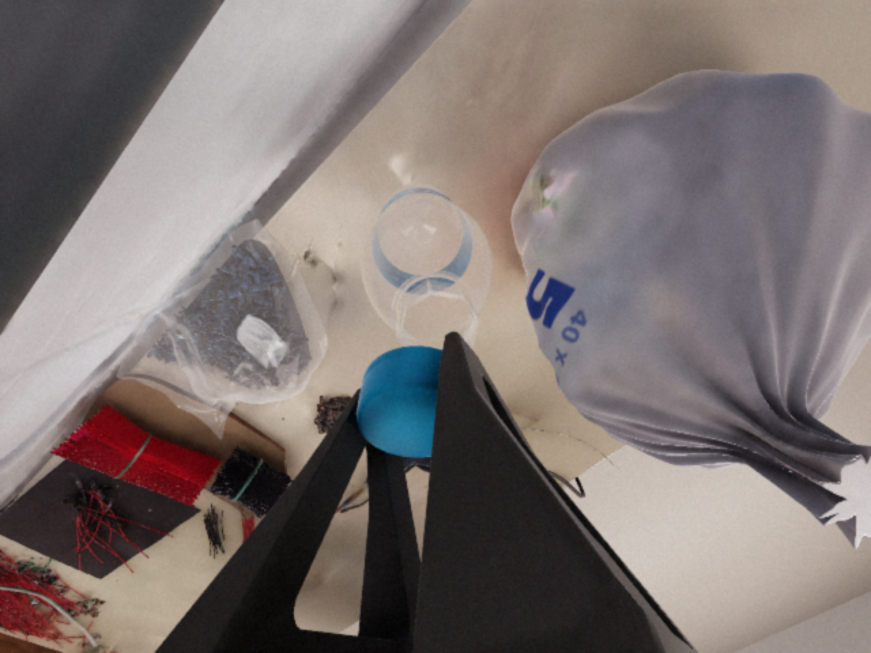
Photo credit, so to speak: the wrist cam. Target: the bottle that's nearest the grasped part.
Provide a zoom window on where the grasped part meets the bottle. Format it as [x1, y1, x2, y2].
[250, 220, 520, 490]
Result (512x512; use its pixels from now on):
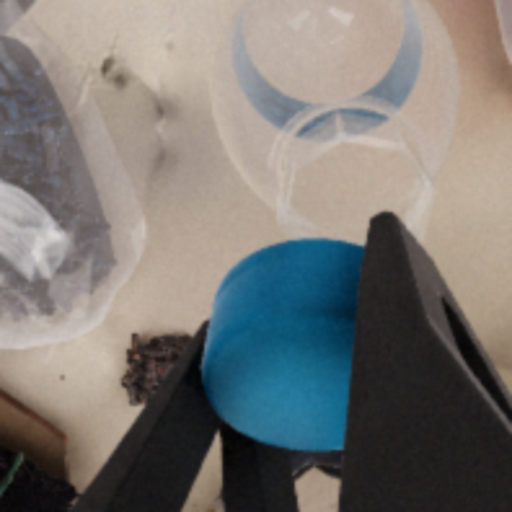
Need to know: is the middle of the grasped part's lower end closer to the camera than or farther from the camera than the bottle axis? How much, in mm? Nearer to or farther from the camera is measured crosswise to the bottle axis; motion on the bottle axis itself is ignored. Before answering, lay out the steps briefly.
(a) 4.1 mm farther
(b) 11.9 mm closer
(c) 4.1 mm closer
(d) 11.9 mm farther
Leading end at x=317, y=315, bottle at x=356, y=207
Gap along the axis ≈ 12.7 mm
Pushed straight on, it lands at x=315, y=273
Its miss has a component of 60.9 px farther from the camera
Scale that way ≈ 5.12 px/mm
Offset = 60.9 / 5.12 = 11.9 mm
=> d
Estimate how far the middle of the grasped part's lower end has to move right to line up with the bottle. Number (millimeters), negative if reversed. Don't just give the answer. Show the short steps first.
Leading end at x=317, y=315, bottle at x=356, y=207
Gap along the axis ≈ 12.7 mm
Pushed straight on, it lands at x=315, y=273
Its miss has a component of 47.9 px left
Scale that way ≈ 5.84 px/mm
Offset = 47.9 / 5.84 = 8.2 mm
=> 8.2
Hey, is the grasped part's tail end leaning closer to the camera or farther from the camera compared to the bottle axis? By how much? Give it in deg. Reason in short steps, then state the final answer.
If it were straight, the grasped part would be seen about 35° from end-on
It's seen about 47° from end-on
Its tail end leans 47 - 35 = 12° farther from the camera, so its leading end points closer to the camera
=> 12° farther
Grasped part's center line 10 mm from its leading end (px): x=315, y=365
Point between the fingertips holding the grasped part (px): x=314, y=288
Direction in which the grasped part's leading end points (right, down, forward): [-0.01, -0.60, 0.80]
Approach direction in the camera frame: [-0.07, -0.43, 0.90]
